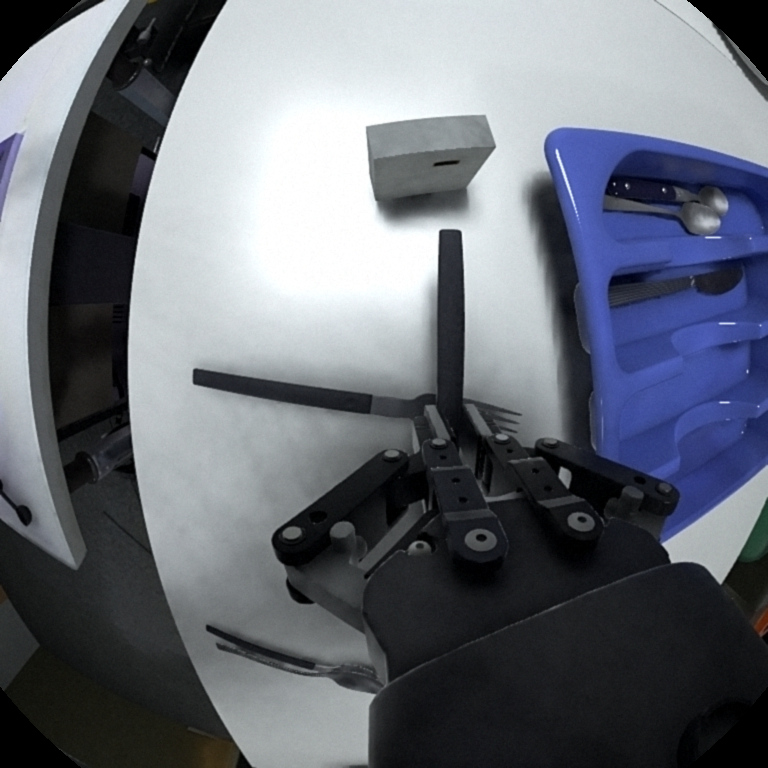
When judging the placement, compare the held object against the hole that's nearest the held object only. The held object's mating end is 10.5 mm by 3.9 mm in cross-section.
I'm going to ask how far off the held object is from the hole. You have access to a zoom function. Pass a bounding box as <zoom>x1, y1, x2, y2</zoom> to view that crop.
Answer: <zoom>360, 140, 550, 330</zoom>
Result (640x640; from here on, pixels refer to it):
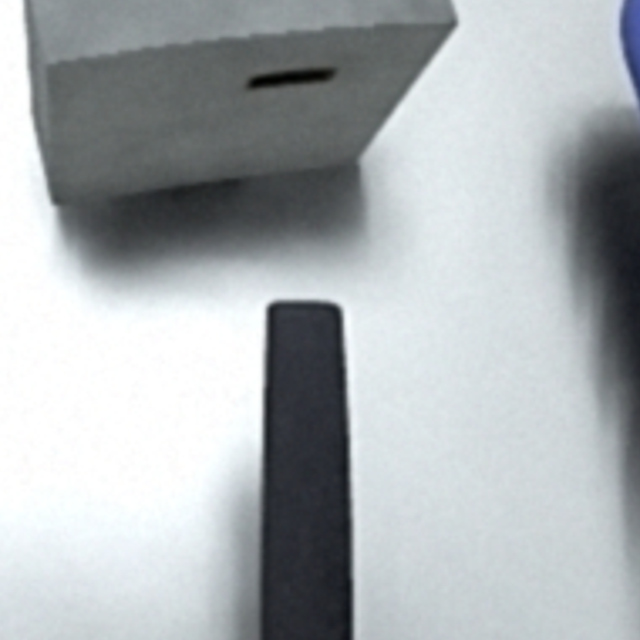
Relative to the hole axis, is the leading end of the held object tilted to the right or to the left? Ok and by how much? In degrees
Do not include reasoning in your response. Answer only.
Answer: 11° right
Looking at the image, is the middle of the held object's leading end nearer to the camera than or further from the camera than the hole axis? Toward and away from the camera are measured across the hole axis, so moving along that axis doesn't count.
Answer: Nearer
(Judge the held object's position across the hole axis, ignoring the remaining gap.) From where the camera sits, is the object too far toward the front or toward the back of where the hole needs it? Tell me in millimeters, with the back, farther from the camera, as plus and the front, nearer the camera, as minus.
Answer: -5 mm
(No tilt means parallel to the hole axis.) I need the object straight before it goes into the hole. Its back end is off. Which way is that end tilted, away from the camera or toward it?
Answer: Away from the camera.
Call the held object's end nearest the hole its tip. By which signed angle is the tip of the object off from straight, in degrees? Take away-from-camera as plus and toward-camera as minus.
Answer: -7°
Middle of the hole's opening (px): [291, 77]
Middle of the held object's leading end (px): [303, 300]
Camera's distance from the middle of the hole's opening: 16.3 cm
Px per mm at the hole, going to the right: 7.4
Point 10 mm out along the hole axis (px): [309, 142]
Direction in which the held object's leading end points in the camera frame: [-0.04, -0.93, -0.38]
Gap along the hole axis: 33 mm
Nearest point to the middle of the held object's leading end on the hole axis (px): [349, 300]
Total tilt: 14°
